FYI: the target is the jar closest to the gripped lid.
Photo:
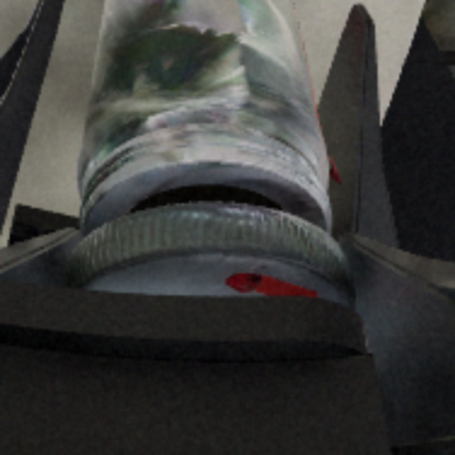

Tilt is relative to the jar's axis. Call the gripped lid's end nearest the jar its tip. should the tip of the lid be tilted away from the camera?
yes

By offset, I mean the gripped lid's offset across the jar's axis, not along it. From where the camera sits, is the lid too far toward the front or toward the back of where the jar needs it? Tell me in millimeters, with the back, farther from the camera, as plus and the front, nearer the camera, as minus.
+9.5 mm
